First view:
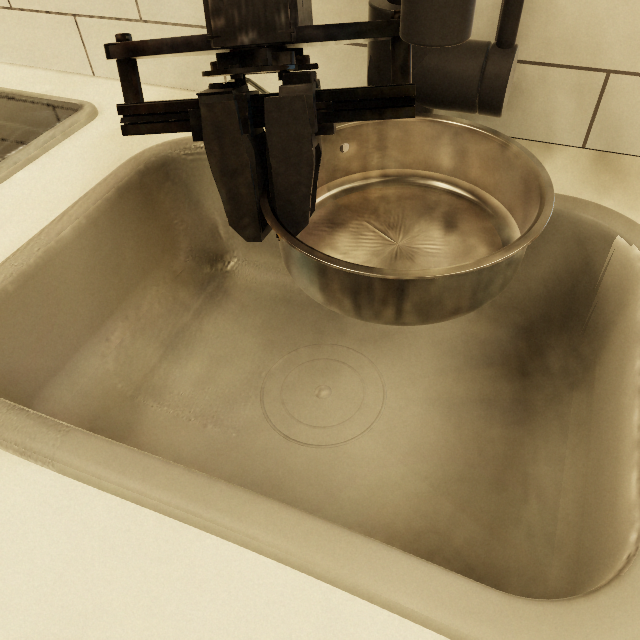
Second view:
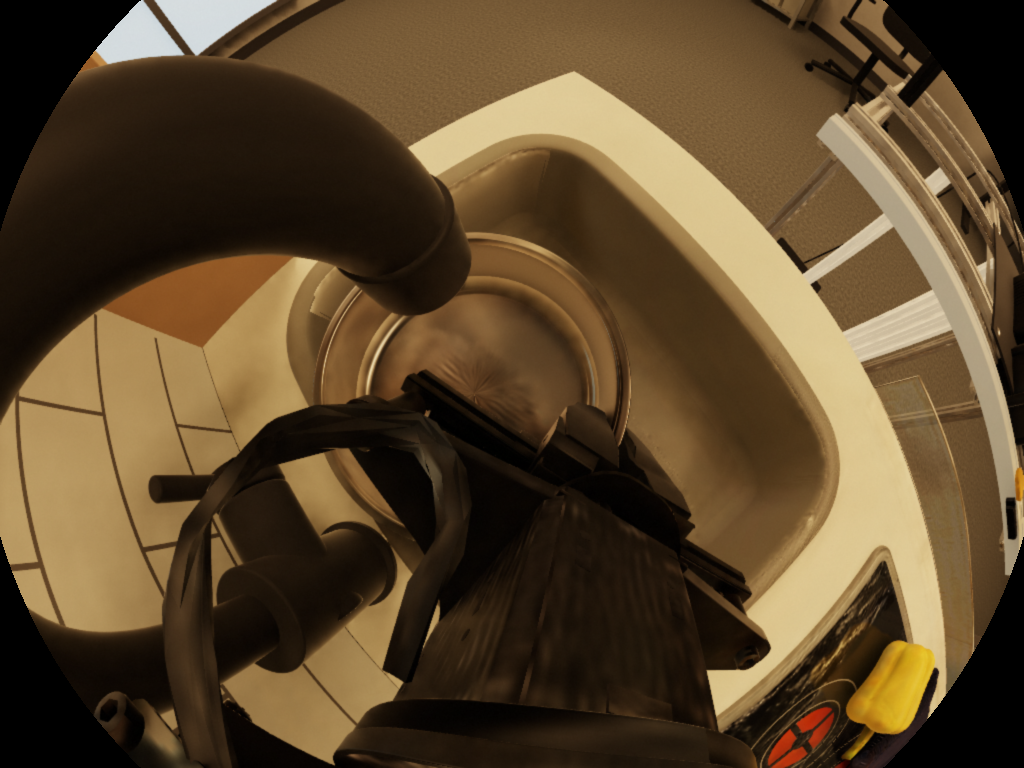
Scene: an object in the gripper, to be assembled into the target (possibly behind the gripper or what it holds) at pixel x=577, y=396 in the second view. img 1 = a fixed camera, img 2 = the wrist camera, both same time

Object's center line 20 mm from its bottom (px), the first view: [400, 201]
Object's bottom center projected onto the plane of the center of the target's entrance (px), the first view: [397, 248]
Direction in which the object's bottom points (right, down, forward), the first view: [0.06, 0.68, 0.73]
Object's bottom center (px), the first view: [397, 245]
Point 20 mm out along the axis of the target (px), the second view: [586, 387]
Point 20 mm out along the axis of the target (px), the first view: [307, 239]
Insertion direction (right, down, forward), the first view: [0.04, 0.68, 0.73]
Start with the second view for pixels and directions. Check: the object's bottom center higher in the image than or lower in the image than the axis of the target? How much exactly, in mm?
1 mm higher
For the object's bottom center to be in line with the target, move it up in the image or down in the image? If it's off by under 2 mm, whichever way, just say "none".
none
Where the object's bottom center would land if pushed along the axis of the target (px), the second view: [475, 394]
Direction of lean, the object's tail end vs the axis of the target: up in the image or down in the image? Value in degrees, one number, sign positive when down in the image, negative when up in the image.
0
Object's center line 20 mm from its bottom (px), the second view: [466, 384]
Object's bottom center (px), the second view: [474, 393]
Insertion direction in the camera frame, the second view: [0.04, 0.17, 0.98]
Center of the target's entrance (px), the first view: [311, 283]
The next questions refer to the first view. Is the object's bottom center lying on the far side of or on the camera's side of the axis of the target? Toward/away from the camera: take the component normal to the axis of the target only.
Far side
